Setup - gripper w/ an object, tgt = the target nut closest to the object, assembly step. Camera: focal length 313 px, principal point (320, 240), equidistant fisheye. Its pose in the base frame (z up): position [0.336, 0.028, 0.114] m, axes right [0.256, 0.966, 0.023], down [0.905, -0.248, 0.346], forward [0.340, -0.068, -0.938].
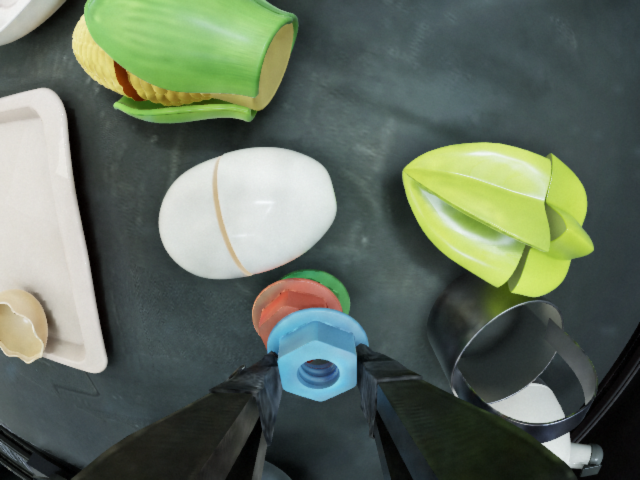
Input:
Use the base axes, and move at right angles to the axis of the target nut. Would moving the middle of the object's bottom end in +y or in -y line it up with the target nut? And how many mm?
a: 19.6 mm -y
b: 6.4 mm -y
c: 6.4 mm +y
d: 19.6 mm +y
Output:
b
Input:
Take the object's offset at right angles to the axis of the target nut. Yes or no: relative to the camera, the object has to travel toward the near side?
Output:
Yes
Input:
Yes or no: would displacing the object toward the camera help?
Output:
Yes
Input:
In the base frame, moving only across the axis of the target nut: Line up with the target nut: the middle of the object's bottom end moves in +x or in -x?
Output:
-x
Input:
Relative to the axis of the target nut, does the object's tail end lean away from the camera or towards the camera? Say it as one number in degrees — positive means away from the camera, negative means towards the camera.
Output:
-1
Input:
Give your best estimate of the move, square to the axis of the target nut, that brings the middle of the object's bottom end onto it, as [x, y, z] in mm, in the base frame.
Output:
[-4.2, -6.4, 0.0]
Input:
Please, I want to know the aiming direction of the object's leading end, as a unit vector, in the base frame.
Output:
[0.02, 0.00, -1.00]
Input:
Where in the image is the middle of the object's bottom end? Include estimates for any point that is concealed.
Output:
(317, 348)
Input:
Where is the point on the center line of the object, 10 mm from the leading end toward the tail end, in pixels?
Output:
(318, 367)
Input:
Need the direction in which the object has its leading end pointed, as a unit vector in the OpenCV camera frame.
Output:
[-0.02, -0.33, 0.94]
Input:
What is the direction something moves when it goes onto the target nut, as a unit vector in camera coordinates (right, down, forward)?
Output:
[-0.02, -0.35, 0.94]
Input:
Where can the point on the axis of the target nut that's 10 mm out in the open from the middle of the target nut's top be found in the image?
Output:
(295, 357)
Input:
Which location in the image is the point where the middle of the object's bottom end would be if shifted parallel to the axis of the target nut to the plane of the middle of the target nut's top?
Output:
(317, 343)
